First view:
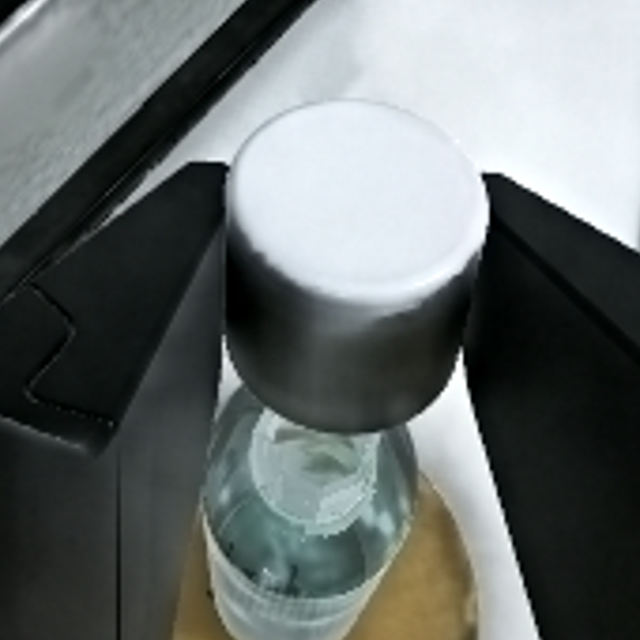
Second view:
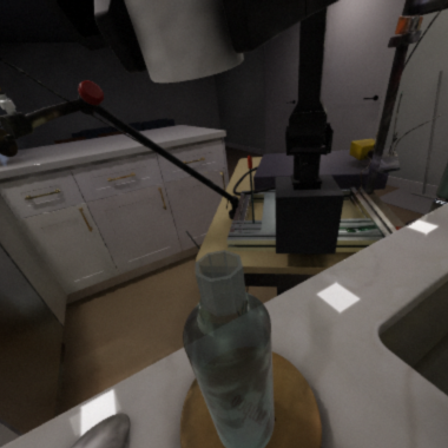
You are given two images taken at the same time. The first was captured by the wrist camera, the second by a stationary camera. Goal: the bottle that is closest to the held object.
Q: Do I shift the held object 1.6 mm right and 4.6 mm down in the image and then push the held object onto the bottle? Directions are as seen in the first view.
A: No. That move goes the wrong way. Tilt the held object's back end 14 degrees down in the image, pivoting on its bottom. Shift the held object 1.6 mm right and 4.6 mm up in the image. Then push it straight on.
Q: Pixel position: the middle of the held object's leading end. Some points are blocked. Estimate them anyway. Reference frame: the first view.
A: [340, 327]
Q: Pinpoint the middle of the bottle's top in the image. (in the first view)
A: [319, 431]
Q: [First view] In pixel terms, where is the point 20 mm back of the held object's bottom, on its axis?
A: [355, 194]
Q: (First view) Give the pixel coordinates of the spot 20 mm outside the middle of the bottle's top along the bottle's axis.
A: [328, 391]
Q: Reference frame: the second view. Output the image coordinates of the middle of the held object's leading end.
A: [197, 69]
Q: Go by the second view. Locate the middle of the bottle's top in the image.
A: [218, 264]
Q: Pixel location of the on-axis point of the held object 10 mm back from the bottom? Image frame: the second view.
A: [184, 13]
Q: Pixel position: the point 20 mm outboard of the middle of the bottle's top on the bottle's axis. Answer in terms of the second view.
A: [209, 214]
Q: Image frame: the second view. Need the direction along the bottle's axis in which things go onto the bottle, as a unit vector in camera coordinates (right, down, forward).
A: [0.10, 0.85, 0.52]
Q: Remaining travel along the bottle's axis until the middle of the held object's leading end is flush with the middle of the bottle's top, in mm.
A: 57.6 mm
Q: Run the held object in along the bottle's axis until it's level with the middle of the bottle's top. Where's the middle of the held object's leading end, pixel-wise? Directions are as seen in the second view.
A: [225, 257]
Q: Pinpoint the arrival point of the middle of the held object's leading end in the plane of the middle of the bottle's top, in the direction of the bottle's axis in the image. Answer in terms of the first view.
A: [310, 465]
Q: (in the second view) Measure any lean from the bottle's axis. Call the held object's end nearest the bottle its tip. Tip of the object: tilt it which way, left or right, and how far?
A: 5° to the left
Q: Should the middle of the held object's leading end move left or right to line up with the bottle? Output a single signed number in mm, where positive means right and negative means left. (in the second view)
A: -3.1
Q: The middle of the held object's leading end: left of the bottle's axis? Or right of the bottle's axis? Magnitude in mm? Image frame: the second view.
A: right, 3.1 mm
